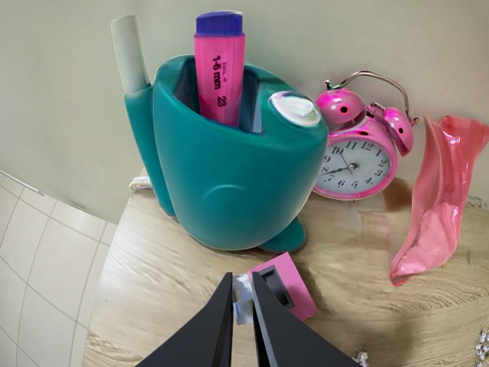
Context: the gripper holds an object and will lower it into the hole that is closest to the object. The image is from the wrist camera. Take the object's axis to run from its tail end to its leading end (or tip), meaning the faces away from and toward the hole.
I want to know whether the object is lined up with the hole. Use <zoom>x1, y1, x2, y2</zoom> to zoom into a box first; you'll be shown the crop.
<zoom>170, 200, 320, 350</zoom>
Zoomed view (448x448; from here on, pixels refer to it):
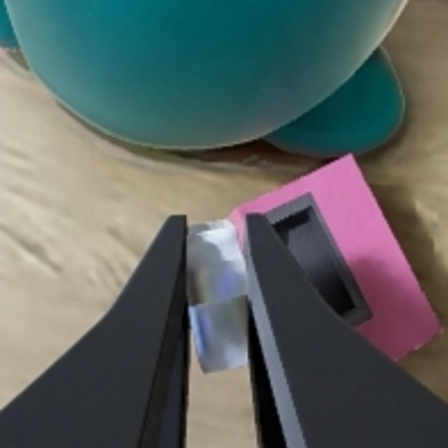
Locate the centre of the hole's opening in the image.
[315, 268]
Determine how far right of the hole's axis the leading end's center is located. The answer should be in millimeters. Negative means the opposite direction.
-24.4
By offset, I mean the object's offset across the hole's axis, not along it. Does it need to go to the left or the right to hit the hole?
right
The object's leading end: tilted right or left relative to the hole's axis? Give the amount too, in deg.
left, 5.5°
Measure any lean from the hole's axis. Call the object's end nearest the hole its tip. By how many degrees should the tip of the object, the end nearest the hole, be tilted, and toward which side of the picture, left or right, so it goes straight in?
5.5° to the right
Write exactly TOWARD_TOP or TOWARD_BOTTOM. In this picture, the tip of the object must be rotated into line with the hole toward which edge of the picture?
TOWARD_BOTTOM
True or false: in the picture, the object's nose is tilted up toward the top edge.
True
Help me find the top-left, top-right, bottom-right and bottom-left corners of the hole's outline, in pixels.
[267, 226], [311, 204], [363, 308], [319, 331]
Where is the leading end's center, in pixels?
[213, 291]
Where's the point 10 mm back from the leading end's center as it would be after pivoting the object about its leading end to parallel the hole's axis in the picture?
[216, 292]
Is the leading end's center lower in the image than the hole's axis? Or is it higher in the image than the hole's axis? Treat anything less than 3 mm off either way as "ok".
lower
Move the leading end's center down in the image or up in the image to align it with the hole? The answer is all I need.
up
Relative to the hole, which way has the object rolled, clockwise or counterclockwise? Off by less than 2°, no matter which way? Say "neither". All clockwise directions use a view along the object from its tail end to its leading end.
clockwise
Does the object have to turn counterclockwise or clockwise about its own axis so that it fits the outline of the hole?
counterclockwise
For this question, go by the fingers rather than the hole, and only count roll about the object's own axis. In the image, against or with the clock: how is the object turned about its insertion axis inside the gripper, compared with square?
against the clock
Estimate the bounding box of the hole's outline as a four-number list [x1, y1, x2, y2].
[267, 204, 363, 331]
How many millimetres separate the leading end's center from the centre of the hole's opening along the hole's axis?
Can't tell exactly from nearly end-on: roughly 21 to 37 mm. A look from the side would help.
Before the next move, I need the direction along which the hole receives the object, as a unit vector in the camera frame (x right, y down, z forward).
[-0.07, 0.49, 0.87]
